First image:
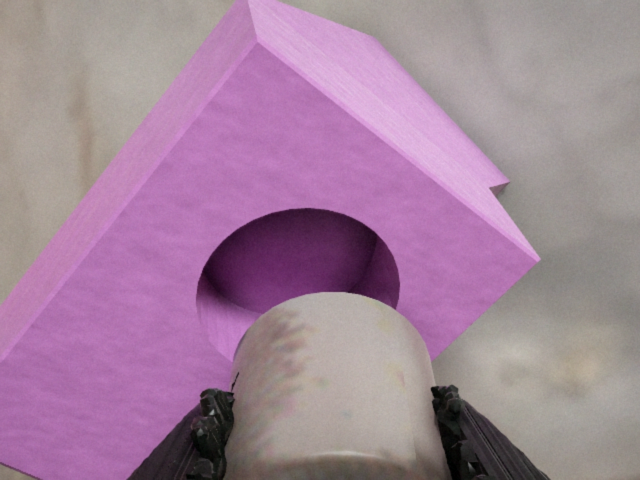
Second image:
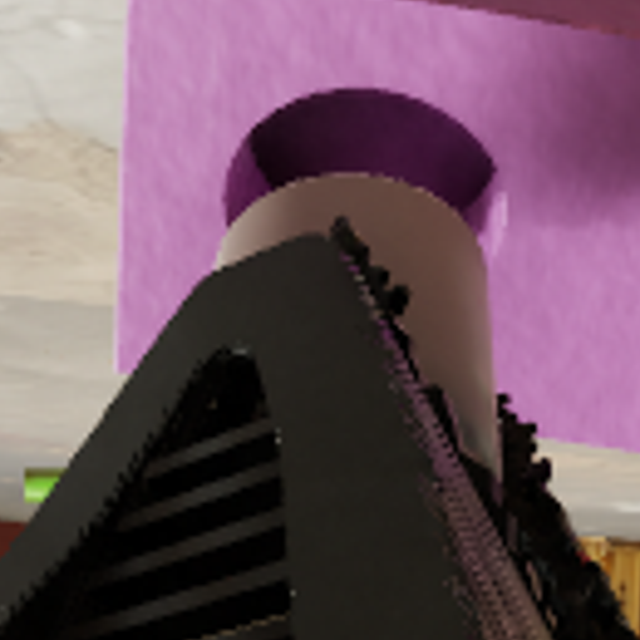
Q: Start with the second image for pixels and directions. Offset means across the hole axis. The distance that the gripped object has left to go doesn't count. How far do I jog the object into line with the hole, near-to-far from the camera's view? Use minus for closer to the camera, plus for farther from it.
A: +3.0 mm
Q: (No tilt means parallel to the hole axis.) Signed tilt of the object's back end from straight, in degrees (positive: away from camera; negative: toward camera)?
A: +6°
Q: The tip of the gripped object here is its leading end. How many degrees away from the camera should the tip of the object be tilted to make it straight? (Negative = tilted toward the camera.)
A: 6°
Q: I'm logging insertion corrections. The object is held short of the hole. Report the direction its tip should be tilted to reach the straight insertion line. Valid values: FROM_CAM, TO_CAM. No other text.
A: FROM_CAM
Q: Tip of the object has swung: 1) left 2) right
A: 1
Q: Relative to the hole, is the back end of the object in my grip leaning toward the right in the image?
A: Yes
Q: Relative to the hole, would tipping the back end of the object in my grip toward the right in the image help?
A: No
